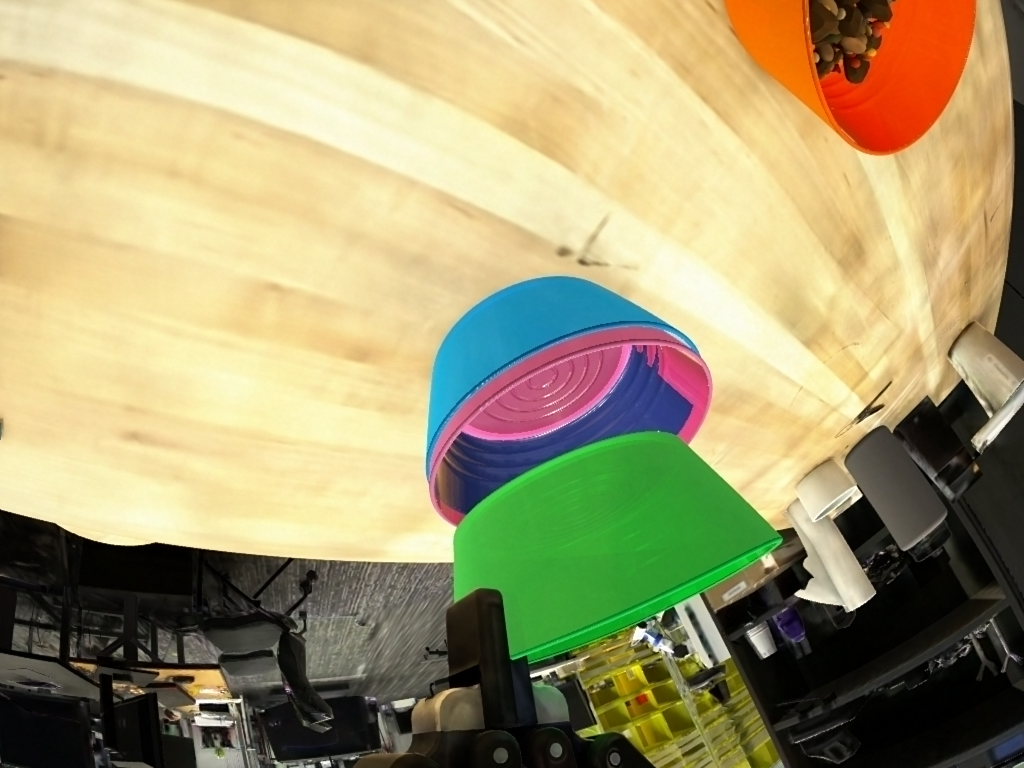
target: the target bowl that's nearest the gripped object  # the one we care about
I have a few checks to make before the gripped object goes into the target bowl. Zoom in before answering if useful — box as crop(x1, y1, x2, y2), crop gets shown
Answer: crop(200, 178, 790, 768)
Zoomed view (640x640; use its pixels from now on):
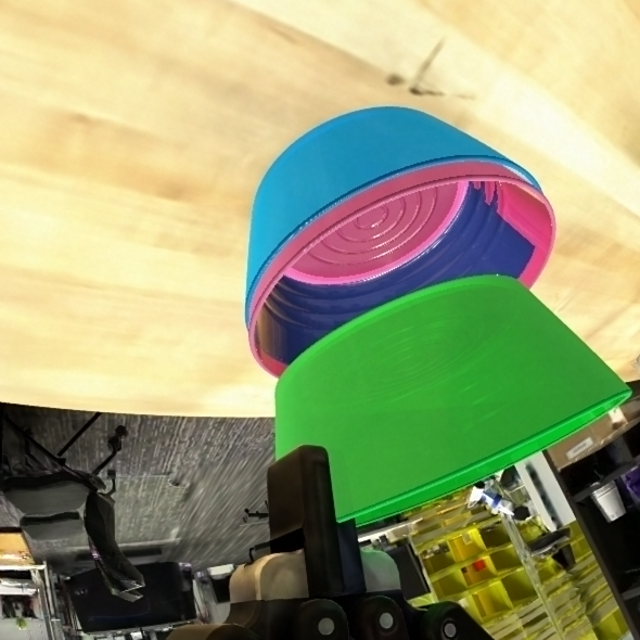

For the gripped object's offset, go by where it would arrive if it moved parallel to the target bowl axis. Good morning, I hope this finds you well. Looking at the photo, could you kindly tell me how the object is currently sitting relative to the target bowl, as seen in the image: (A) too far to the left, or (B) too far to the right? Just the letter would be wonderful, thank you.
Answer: A

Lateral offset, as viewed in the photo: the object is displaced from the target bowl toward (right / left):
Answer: Left

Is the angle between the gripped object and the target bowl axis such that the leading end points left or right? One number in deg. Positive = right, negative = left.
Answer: 2

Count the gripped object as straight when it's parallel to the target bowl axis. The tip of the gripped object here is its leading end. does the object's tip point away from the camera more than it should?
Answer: no

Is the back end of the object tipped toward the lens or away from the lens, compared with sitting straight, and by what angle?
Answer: Away from the lens, 6°

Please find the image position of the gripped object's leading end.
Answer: (405, 350)

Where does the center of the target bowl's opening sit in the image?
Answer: (414, 304)

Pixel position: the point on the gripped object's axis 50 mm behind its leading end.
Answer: (462, 483)

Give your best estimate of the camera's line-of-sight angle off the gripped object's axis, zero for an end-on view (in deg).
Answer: 72°

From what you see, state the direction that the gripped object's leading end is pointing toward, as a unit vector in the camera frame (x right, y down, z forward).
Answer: [-0.32, -0.76, 0.57]

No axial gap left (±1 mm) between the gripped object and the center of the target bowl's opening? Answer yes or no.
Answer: no

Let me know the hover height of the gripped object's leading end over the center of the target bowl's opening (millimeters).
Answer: 14.5 mm

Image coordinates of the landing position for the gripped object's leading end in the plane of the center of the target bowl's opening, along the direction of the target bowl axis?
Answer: (390, 316)
